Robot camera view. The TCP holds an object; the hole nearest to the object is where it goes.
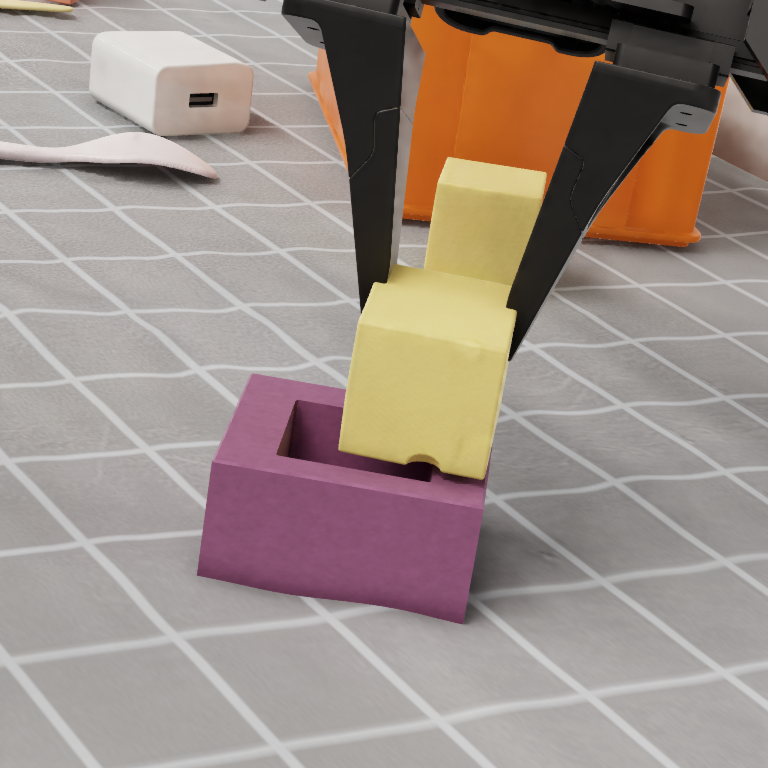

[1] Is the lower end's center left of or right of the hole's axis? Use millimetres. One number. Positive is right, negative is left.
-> 13.9
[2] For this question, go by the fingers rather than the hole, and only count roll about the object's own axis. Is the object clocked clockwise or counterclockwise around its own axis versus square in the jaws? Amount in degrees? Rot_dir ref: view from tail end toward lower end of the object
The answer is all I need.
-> 1 degree counterclockwise
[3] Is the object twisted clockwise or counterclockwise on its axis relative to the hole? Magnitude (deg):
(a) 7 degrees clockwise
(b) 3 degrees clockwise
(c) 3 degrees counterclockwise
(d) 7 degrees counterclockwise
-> b
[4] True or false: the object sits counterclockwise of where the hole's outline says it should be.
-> False.
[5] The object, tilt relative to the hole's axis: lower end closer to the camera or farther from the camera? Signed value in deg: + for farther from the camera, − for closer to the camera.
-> 6
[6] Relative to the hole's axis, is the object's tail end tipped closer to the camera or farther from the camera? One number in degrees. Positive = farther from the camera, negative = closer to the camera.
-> -6
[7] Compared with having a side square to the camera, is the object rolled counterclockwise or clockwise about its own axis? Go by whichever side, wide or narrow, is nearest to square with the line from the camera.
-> Clockwise
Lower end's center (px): x=421, y=433
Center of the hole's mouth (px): x=361, y=439
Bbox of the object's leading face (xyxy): [337, 388, 501, 481]
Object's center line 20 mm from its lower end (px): x=433, y=358
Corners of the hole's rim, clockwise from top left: x=296, y=399, x=441, y=424, x=430, y=482, x=275, y=455
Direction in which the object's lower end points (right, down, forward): [-0.13, 0.89, 0.45]
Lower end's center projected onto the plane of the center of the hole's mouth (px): x=418, y=448
